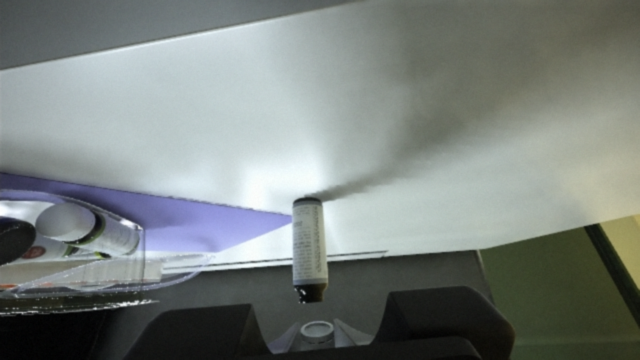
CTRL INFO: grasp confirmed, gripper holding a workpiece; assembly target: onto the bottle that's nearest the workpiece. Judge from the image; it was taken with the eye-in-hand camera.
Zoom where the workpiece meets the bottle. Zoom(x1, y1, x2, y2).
zoom(270, 260, 370, 360)
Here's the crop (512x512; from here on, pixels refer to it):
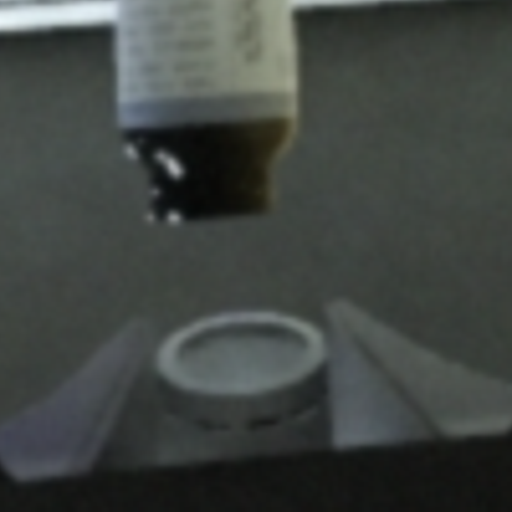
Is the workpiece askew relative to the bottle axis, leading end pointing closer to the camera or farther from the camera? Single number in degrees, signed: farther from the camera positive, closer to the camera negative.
-13
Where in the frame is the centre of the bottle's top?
[212, 213]
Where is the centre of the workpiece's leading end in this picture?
[242, 350]
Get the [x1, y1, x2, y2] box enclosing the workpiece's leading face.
[155, 312, 329, 394]
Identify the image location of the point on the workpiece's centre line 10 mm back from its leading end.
[246, 442]
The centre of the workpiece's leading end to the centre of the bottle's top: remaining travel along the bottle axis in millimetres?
14.6 mm
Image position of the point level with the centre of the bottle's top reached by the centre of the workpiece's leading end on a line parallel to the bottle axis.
[235, 214]
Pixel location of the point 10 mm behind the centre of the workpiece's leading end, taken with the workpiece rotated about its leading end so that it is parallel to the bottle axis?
[247, 450]
